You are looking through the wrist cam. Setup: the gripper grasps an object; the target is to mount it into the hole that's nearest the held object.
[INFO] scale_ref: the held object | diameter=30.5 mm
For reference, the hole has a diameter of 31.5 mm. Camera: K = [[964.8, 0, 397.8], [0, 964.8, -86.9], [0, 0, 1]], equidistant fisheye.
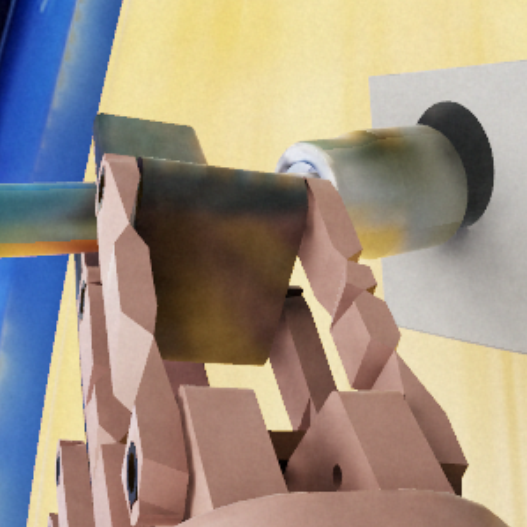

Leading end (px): [424, 185]
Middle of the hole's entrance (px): [449, 165]
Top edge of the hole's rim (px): [440, 101]
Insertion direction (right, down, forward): [0.79, 0.06, 0.60]
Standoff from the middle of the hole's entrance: 4 mm
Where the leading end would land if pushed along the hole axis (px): [436, 184]

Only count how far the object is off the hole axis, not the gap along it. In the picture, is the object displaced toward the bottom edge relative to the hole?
Yes

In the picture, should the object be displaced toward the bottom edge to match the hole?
No

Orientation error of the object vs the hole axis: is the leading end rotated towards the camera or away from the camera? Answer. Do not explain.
Away

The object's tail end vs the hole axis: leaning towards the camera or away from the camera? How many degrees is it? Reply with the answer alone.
4° towards

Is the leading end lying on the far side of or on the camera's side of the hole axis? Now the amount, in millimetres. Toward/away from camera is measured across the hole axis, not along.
6 mm to the far side

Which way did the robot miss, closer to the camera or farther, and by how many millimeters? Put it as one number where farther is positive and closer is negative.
+6 mm
